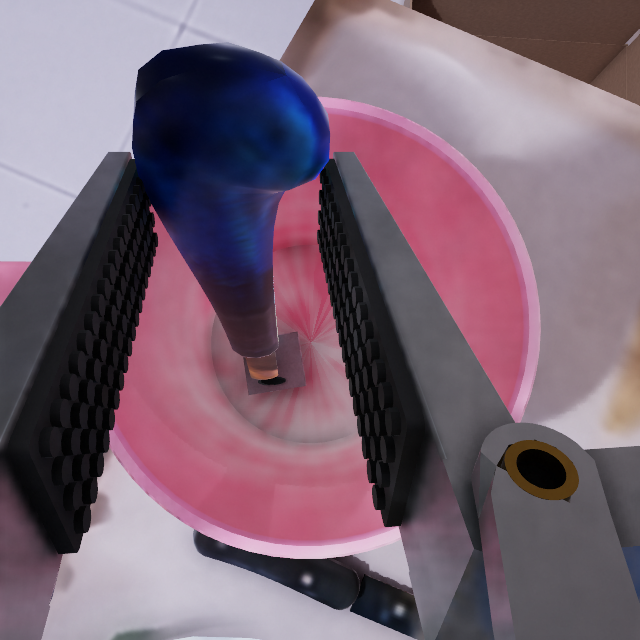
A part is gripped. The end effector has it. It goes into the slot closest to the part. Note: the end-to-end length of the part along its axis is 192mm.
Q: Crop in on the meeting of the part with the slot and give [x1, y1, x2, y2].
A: [220, 340, 320, 440]
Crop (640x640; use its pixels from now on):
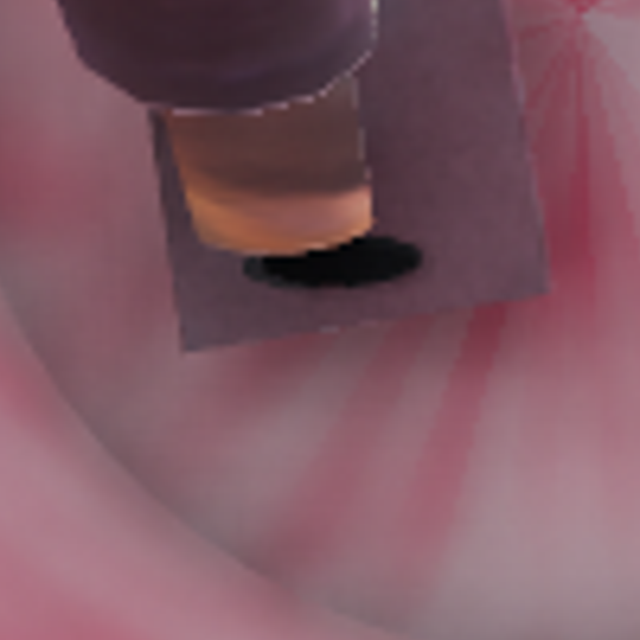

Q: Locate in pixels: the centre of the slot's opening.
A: x=332, y=262

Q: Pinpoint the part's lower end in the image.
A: x=289, y=243

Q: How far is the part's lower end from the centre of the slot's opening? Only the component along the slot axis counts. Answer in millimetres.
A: Hard to tell when looking along the axis: about 0 to 26 mm. A look from the side would settle it.

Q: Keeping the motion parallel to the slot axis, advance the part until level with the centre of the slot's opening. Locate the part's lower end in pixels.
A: x=300, y=242

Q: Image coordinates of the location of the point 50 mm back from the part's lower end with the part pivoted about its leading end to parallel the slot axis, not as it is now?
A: x=218, y=248

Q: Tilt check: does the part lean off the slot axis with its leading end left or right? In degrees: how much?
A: left, 1°

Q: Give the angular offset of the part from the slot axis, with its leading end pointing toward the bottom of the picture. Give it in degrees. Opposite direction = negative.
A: +15

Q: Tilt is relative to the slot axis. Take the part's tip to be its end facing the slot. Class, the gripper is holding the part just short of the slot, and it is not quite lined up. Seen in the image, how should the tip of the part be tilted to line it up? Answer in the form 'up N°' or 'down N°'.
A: up 15°

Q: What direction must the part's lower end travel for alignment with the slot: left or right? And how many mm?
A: right, 3 mm

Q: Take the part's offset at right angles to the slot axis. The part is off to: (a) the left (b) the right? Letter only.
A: a
